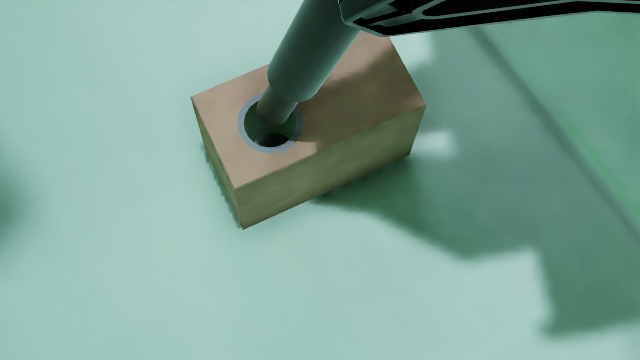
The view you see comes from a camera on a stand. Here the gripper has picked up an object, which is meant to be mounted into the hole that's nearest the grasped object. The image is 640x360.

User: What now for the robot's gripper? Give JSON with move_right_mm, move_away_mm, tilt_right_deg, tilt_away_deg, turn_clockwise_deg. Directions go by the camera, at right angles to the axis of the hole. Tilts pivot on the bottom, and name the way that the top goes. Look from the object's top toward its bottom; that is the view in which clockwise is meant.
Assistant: {"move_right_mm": -0.6, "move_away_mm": -1.5, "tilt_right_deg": -13, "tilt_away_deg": 4, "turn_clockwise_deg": 0}
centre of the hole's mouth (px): x=270, y=122
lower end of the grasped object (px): x=271, y=111
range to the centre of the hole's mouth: 22.1 cm
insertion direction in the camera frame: [-0.02, 0.31, 0.95]
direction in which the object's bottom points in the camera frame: [-0.25, 0.25, 0.93]
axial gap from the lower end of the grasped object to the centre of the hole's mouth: 3.3 mm
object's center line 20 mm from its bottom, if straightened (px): x=269, y=76
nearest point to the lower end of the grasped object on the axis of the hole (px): x=269, y=117
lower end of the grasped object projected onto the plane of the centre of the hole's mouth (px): x=272, y=116
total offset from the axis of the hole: 1.6 mm
